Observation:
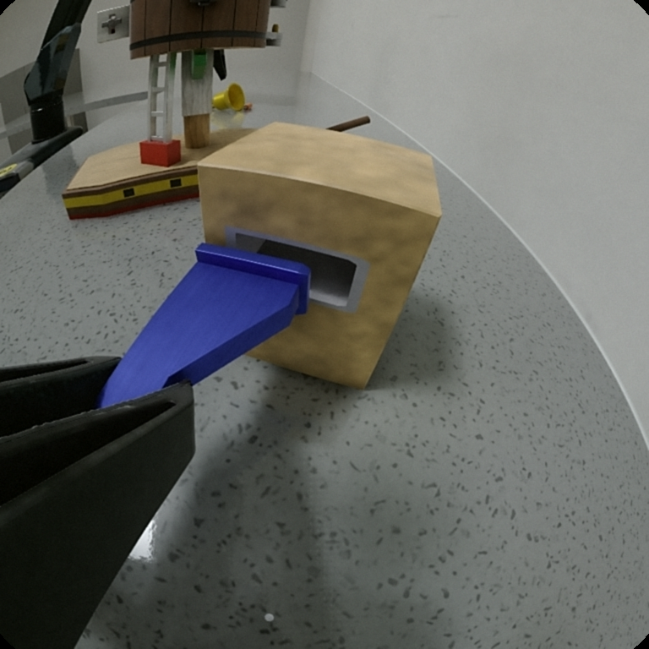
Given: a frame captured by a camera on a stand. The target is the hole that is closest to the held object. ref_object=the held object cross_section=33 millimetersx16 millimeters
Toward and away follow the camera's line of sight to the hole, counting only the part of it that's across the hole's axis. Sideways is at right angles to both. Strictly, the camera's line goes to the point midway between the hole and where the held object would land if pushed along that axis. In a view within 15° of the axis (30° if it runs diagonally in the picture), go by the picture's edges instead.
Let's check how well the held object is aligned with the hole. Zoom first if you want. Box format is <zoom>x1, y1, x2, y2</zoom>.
<zoom>50, 140, 400, 490</zoom>
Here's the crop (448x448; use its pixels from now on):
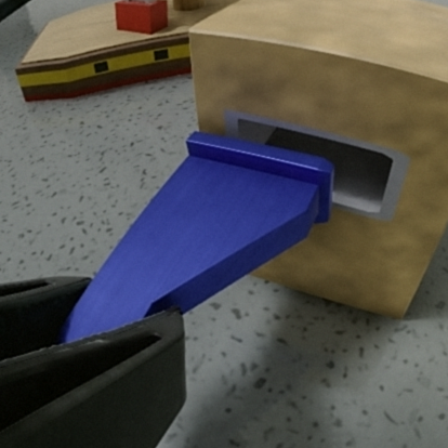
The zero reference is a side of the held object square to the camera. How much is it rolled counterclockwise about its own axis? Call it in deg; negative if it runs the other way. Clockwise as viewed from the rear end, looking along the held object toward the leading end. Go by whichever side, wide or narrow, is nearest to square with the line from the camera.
29
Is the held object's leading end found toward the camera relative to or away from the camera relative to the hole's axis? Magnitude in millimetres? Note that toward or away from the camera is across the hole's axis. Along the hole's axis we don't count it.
6.4 mm away
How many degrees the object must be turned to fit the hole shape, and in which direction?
3° clockwise
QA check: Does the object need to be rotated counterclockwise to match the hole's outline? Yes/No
No
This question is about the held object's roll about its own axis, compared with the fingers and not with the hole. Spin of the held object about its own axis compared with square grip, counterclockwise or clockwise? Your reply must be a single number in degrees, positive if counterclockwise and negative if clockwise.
-7
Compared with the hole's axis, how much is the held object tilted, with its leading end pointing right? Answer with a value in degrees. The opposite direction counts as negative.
0
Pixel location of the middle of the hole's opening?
(309, 166)
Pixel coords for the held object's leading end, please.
(262, 172)
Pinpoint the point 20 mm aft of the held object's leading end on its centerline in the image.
(220, 237)
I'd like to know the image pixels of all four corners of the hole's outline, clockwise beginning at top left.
(237, 118), (394, 156), (378, 214), (241, 177)
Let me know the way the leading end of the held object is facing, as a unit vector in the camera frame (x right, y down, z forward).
[0.26, -0.72, 0.64]
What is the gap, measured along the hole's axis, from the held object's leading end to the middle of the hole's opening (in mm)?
2.3
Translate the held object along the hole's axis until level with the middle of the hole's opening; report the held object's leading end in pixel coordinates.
(266, 165)
